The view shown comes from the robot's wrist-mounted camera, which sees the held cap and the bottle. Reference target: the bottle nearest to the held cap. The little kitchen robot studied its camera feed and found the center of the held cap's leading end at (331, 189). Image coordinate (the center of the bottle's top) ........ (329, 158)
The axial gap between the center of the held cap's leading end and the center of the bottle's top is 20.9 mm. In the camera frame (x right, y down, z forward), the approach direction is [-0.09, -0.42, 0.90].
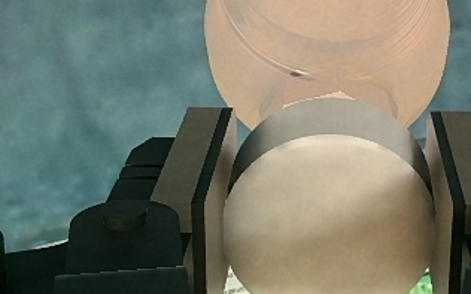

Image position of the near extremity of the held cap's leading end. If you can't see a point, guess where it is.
(330, 97)

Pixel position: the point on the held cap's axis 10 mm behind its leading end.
(330, 221)

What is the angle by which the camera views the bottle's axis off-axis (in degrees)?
27 degrees

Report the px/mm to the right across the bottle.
5.9

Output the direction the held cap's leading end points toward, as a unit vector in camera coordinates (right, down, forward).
[-0.08, -0.39, 0.92]

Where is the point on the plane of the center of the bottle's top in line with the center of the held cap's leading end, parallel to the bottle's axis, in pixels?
(330, 129)

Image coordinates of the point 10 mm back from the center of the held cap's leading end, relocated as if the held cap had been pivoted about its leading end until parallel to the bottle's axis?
(331, 223)

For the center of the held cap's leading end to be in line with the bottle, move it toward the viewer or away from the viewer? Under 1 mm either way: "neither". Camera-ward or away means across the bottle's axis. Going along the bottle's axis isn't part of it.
Away

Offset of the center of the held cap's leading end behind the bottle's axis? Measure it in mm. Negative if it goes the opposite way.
-5.4
